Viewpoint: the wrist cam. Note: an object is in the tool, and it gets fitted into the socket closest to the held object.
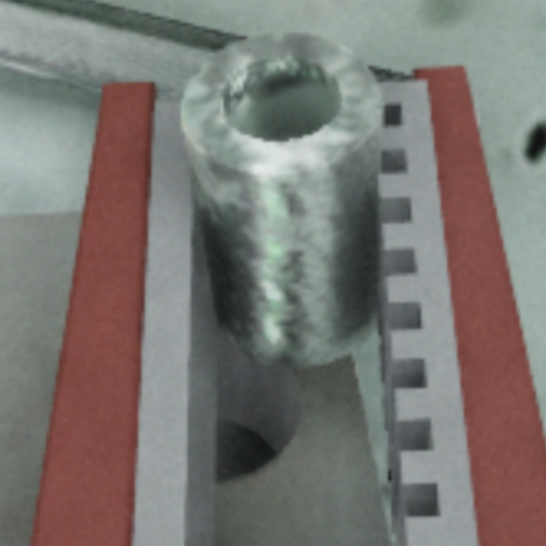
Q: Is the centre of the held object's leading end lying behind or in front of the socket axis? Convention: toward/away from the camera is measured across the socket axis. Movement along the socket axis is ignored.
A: Behind
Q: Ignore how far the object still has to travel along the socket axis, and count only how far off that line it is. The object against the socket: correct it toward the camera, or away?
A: toward the camera
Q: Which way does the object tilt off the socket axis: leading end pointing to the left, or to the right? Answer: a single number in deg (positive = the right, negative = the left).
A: 6
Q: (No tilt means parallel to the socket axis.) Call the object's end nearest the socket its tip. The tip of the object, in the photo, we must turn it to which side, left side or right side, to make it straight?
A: left
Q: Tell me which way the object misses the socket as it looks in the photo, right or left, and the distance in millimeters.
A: Right, 8.3 millimeters
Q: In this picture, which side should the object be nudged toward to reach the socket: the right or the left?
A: It should be nudged toward the left.
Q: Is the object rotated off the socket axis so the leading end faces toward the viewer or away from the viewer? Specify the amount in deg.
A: 7° away
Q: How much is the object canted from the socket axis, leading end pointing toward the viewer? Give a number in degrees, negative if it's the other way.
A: -7
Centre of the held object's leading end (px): (298, 304)
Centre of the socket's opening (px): (196, 401)
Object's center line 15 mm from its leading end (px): (288, 191)
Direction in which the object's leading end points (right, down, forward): [0.05, 0.66, 0.75]
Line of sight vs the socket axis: 36°
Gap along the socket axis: 12.6 mm
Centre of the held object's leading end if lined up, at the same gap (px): (196, 308)
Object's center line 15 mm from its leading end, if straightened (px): (308, 173)
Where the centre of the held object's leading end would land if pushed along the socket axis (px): (290, 397)
